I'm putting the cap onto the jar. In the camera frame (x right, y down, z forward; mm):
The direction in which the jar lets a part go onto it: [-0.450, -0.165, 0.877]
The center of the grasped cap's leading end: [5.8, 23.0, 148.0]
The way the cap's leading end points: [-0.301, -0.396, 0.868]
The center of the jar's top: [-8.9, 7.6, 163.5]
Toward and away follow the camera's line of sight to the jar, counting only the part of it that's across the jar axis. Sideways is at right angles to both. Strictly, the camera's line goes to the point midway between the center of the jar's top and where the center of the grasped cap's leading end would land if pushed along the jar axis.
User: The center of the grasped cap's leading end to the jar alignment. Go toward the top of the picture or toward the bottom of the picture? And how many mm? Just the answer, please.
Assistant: 7.5 mm up
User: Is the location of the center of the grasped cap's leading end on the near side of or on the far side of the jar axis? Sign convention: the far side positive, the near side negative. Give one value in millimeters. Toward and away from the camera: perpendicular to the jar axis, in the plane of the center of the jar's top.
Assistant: 11.0
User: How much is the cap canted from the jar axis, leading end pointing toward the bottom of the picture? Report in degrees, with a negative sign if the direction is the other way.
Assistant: -15.8
